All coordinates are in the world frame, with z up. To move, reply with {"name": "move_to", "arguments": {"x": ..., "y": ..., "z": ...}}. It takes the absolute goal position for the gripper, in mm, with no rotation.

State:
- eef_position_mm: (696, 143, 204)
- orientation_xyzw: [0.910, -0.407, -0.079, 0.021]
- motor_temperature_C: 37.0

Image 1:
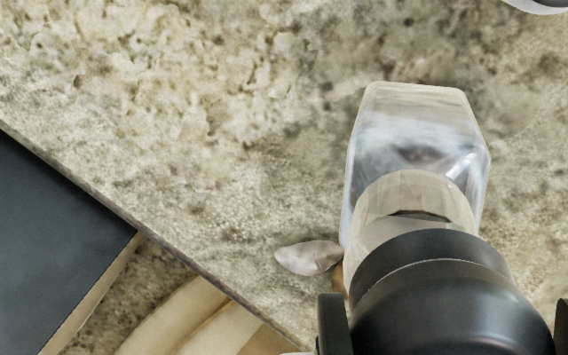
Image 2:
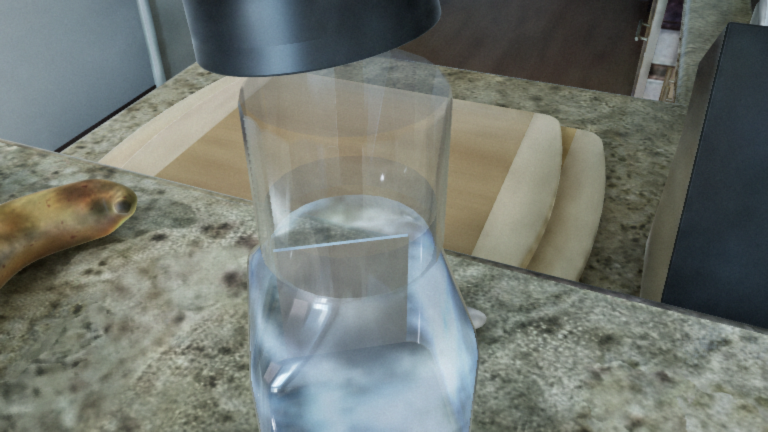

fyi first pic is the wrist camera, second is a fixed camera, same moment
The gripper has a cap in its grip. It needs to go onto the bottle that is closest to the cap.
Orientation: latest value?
[0.910, -0.407, -0.079, 0.021]
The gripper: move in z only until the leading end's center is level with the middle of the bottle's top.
{"name": "move_to", "arguments": {"x": 696, "y": 143, "z": 192}}
